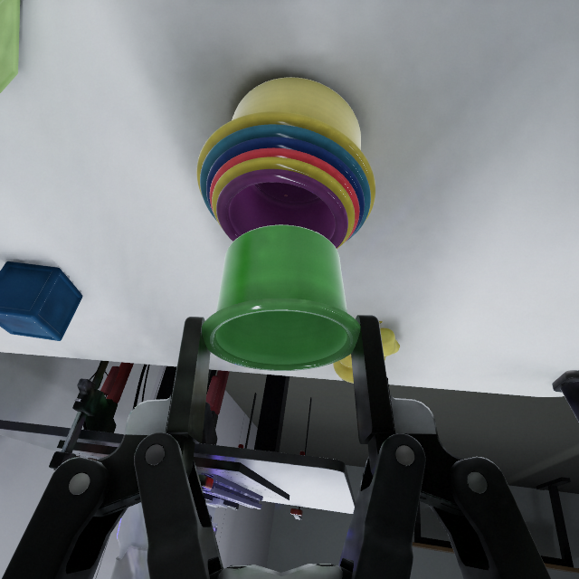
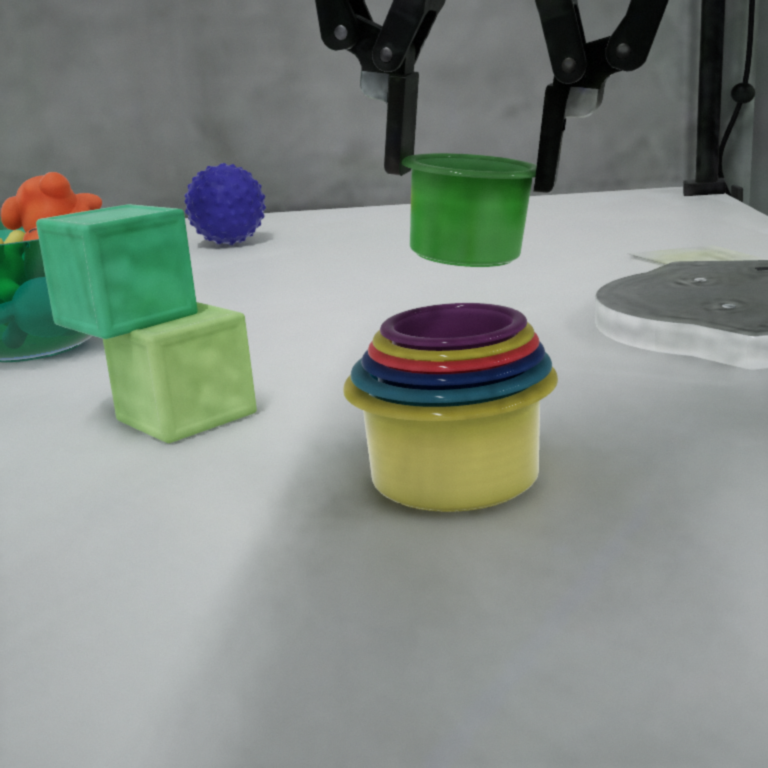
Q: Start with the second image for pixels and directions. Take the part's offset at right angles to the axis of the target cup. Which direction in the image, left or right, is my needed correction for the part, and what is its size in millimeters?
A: Left, 6 mm
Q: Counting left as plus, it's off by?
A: -6 mm
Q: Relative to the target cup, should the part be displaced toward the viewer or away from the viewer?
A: Toward the viewer
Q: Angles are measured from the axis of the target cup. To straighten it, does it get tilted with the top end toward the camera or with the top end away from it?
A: Top away
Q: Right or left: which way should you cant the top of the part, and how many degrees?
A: Left, 8 degrees
